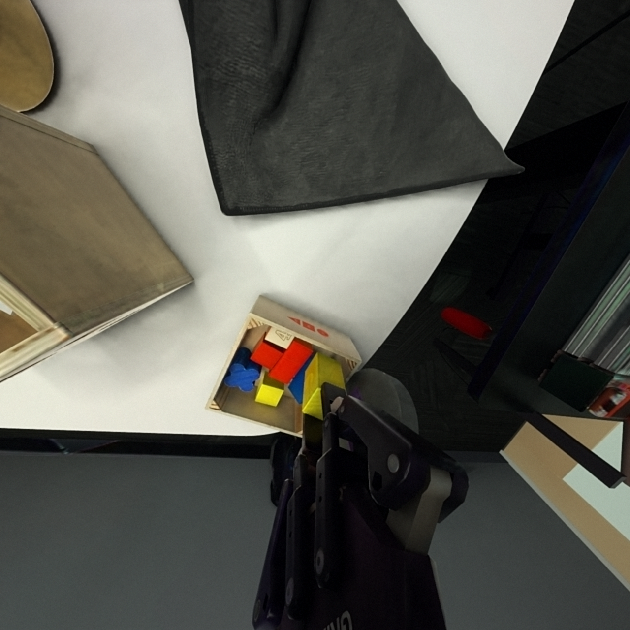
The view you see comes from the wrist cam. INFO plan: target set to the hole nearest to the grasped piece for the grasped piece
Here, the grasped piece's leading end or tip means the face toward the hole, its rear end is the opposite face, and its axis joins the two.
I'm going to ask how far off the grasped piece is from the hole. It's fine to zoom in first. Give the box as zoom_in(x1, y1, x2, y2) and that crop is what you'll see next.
zoom_in(230, 310, 440, 520)
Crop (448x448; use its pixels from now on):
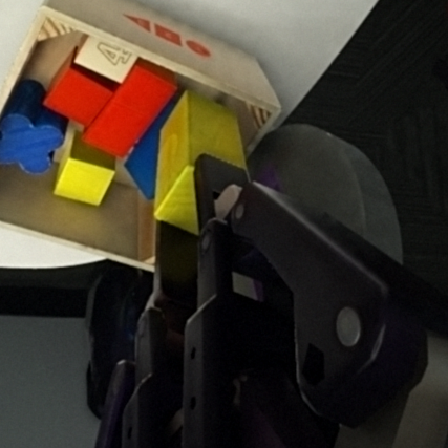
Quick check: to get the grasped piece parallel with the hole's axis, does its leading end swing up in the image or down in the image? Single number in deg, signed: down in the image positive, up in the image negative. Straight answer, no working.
-2
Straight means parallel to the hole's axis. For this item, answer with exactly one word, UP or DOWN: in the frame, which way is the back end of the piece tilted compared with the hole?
UP
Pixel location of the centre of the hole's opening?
[268, 239]
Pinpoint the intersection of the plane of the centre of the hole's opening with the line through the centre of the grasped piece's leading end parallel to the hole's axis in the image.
[283, 194]
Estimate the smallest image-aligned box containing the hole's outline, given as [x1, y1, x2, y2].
[235, 166, 314, 332]
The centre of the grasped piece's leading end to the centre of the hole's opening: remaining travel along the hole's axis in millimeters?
32.7 mm
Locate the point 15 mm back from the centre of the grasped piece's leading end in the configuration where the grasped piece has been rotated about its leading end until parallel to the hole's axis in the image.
[199, 158]
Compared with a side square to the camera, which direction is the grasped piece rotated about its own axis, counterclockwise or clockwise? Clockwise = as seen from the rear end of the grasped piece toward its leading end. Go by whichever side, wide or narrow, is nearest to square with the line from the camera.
Clockwise
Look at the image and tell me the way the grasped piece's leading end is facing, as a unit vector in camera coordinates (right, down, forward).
[0.88, 0.45, 0.16]
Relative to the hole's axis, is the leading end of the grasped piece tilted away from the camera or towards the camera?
Towards
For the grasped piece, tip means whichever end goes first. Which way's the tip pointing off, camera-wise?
Toward the camera.
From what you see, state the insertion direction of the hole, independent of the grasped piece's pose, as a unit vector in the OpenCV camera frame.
[0.85, 0.45, 0.27]
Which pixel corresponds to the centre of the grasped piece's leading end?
[227, 170]
